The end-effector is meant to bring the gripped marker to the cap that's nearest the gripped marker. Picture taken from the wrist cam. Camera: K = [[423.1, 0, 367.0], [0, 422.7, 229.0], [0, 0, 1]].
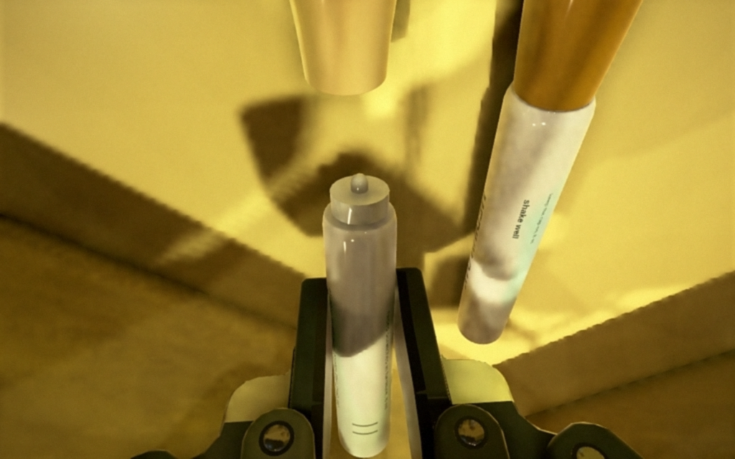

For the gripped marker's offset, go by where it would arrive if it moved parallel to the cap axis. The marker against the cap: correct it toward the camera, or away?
away
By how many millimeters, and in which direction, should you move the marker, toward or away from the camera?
5.4 mm away from the camera
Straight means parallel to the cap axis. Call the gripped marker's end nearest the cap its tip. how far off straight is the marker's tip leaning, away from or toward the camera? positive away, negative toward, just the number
+13°
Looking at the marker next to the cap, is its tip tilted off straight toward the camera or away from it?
Its tip is tilted off away from the camera.
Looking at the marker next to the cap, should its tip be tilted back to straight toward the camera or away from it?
Its tip should be tilted back toward the camera.
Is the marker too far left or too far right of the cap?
right
